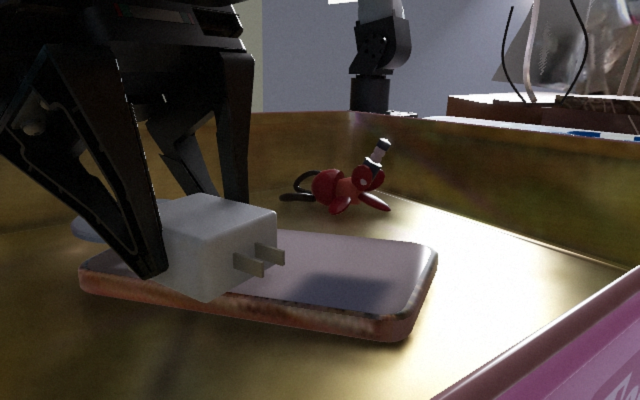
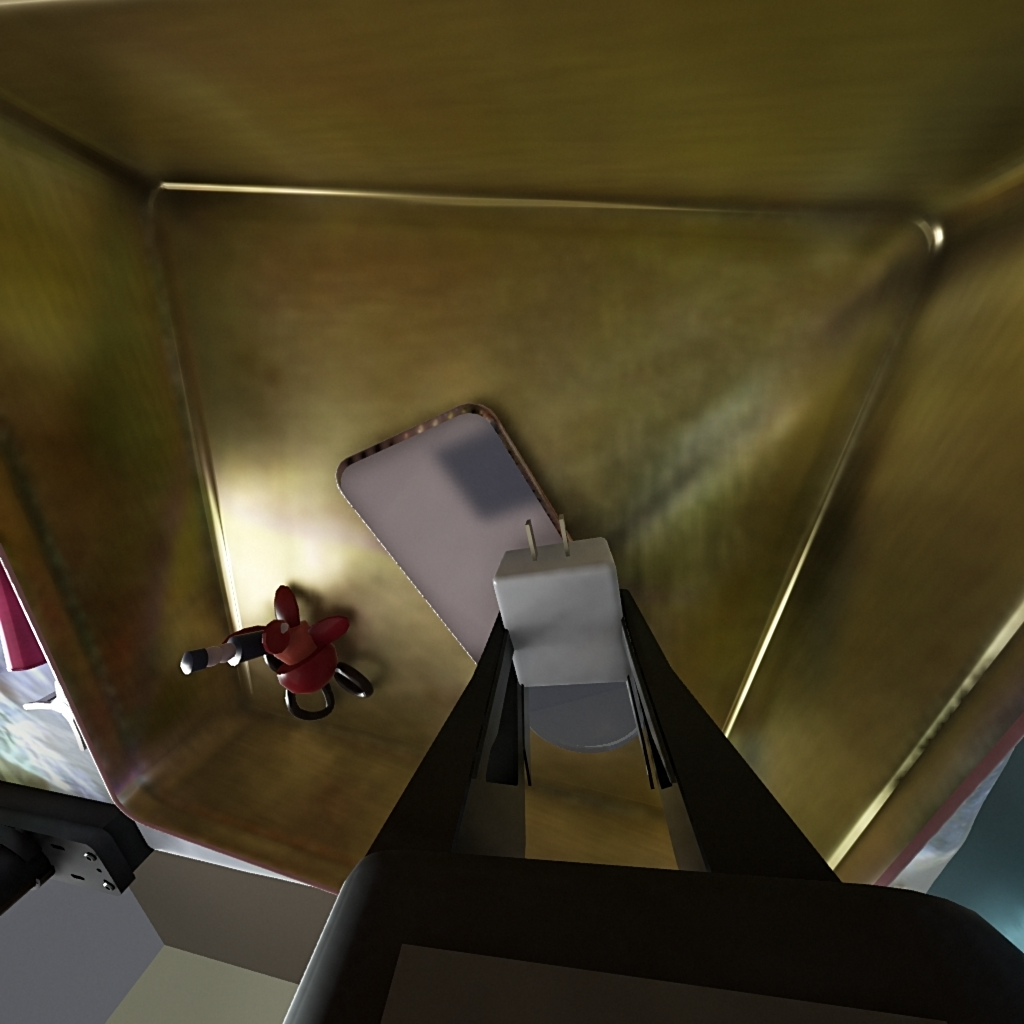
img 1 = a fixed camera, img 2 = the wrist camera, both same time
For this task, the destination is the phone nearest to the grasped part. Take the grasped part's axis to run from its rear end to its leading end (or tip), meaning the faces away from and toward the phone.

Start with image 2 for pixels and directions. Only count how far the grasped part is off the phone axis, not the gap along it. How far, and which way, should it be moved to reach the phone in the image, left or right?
32.0 mm left
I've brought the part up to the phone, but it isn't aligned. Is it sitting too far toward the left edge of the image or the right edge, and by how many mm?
The right edge, 32.0 mm
